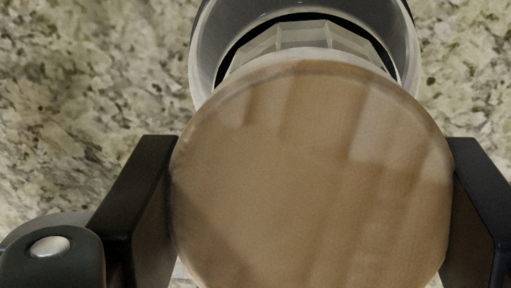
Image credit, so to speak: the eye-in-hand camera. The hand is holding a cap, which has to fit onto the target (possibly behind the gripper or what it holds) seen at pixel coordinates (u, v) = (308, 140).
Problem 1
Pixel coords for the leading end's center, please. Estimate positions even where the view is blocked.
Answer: (307, 168)
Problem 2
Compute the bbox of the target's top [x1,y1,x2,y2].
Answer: [208, 40, 409, 226]
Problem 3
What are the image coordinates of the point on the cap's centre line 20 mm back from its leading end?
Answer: (309, 204)
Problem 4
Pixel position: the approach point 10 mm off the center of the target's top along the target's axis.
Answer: (309, 159)
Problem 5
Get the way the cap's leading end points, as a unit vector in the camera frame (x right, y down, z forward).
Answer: [0.07, -0.26, 0.96]
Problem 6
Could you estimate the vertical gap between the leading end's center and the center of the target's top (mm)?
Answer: 5.7 mm
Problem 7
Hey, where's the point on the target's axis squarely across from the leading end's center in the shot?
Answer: (309, 150)
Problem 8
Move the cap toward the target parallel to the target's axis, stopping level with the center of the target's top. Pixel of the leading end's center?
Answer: (306, 156)
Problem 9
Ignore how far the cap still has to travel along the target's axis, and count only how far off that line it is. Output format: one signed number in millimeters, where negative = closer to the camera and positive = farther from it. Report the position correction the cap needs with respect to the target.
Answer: -3.9
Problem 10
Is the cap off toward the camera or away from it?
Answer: away
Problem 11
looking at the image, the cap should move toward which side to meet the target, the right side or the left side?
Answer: the right side
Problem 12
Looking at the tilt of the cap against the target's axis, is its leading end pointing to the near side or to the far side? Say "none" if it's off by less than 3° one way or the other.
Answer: far side
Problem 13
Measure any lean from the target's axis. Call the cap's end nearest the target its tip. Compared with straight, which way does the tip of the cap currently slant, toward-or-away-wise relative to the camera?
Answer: Away from the camera
